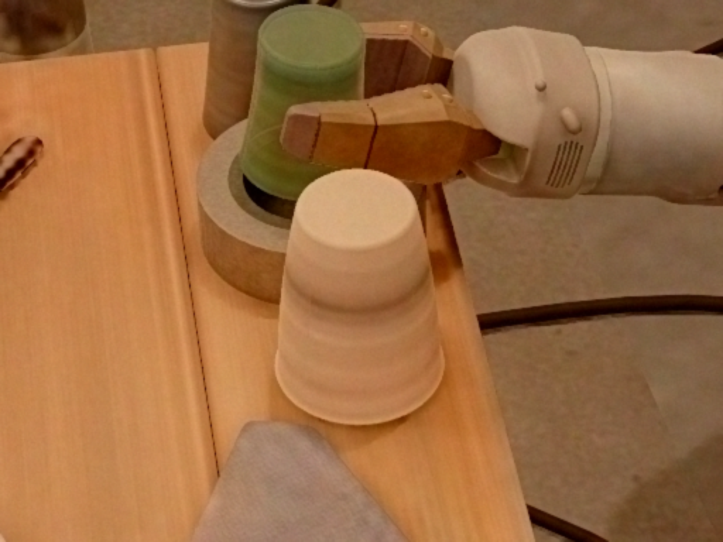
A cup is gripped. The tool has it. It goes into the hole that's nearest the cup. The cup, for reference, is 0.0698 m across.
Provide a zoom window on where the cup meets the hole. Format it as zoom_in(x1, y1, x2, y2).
zoom_in(170, 0, 470, 300)
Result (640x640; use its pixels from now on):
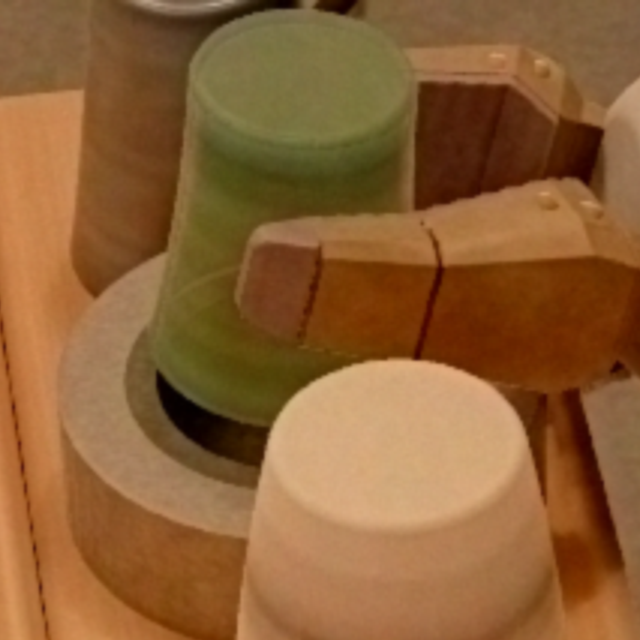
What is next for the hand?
Swing the cup's tail end 5° left, pivoting on its leading end. Move the cup 3.9 mm right and 5.1 mm towards the camera. Then guide it straight in.
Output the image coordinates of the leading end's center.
(284, 342)
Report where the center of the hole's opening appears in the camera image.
(301, 374)
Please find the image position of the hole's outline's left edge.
(156, 380)
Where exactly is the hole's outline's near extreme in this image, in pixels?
(305, 470)
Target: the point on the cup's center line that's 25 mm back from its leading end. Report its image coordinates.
(290, 265)
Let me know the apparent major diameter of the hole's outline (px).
290
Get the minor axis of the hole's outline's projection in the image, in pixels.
188
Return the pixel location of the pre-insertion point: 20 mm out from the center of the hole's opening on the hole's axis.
(299, 314)
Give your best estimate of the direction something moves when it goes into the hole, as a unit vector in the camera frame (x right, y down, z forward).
[0.01, 0.73, 0.68]
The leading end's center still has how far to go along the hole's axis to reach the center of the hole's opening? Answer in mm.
6.5 mm
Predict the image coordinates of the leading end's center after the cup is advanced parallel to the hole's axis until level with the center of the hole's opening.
(285, 362)
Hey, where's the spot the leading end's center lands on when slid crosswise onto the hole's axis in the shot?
(300, 354)
